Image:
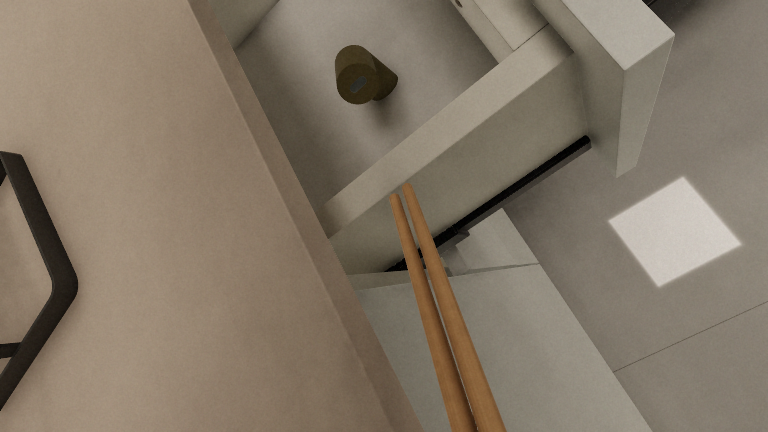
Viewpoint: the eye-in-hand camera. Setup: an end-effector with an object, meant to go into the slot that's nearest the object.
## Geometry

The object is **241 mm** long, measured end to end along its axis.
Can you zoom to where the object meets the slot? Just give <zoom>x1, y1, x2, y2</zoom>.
<zoom>220, 0, 530, 310</zoom>
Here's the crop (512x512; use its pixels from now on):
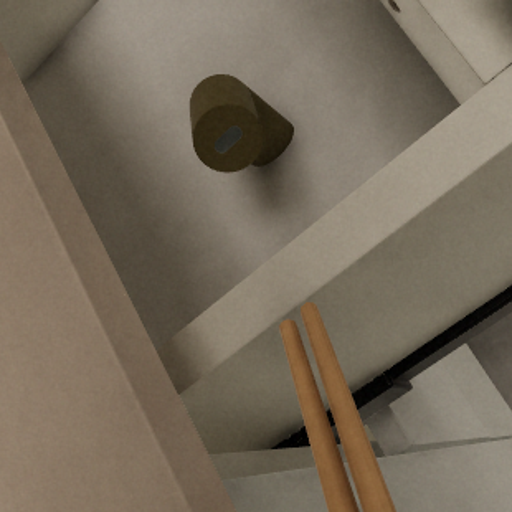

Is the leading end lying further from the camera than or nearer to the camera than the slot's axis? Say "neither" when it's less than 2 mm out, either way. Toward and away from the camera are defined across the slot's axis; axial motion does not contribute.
nearer

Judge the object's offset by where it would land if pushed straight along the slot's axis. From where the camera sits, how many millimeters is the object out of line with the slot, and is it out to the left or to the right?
9 mm, to the right

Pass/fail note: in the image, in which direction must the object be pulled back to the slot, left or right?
Left

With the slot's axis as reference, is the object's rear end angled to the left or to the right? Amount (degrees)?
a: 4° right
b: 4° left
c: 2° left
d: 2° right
d

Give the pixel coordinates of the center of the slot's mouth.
(228, 139)

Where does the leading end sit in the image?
(297, 316)

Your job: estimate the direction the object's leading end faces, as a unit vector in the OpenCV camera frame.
[-0.15, -0.61, 0.78]

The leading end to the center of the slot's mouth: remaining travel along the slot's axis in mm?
148 mm

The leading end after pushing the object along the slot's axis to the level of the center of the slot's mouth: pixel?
(244, 120)

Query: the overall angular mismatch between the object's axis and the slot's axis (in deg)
2
